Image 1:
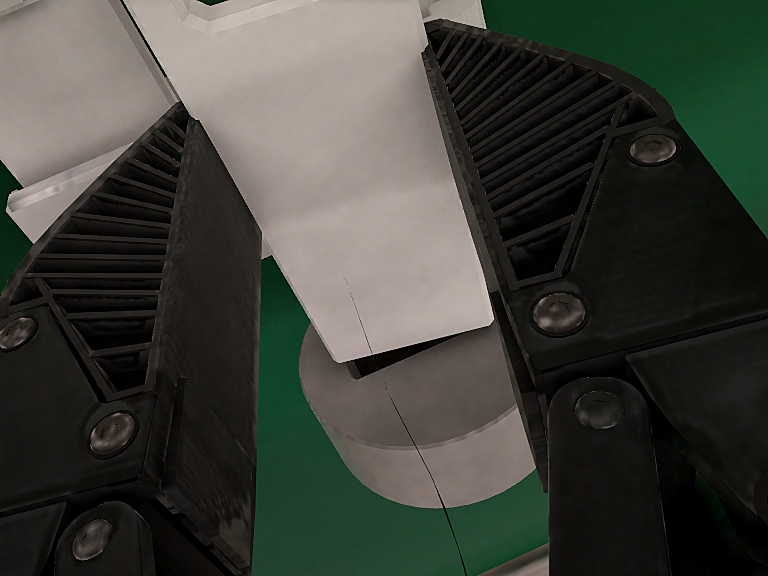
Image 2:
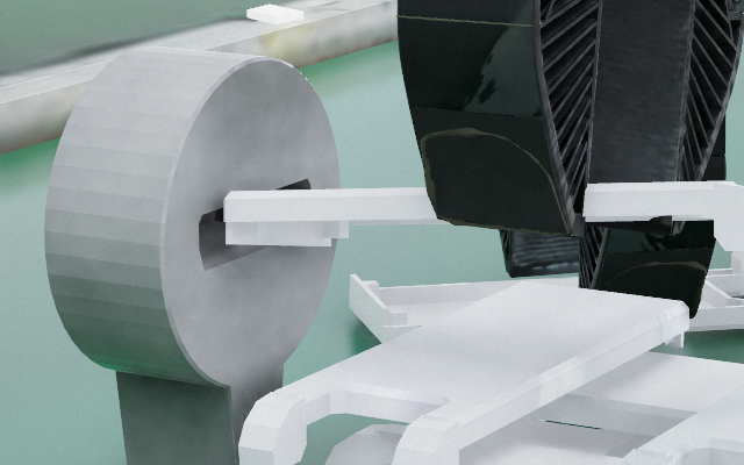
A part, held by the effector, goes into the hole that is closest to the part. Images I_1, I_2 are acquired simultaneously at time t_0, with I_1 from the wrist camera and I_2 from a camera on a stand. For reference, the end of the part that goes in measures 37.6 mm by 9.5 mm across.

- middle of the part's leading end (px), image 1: (411, 330)
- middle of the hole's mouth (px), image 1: (422, 332)
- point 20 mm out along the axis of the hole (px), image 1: (400, 273)
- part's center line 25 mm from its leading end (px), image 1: (384, 262)
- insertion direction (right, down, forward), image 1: [0.28, 0.68, 0.68]
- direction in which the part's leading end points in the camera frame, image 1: [0.25, 0.60, 0.76]
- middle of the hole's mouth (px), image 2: (256, 223)
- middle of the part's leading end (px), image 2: (276, 219)
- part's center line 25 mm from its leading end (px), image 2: (393, 217)
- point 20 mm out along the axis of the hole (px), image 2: (349, 235)
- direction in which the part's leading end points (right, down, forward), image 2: [-0.86, 0.01, 0.50]
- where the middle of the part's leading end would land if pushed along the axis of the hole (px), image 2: (263, 218)
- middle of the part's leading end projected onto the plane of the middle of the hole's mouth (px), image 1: (414, 338)
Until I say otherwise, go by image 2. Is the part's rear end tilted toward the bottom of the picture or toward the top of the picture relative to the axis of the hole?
up
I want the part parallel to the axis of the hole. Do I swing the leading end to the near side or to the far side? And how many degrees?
1.1 degrees to the near side
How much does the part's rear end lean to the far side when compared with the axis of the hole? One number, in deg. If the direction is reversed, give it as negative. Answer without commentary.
-1.1
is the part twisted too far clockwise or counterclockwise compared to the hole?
clockwise
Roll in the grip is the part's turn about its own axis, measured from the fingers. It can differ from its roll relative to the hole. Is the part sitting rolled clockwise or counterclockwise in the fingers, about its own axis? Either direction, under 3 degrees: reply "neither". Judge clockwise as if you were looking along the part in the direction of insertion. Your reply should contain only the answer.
neither
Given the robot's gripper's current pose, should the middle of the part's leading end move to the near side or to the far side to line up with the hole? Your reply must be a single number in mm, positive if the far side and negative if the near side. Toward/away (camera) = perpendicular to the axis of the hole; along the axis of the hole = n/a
-2.0
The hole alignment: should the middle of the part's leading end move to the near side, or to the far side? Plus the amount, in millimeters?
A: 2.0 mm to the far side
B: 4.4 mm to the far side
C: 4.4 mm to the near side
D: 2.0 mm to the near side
D
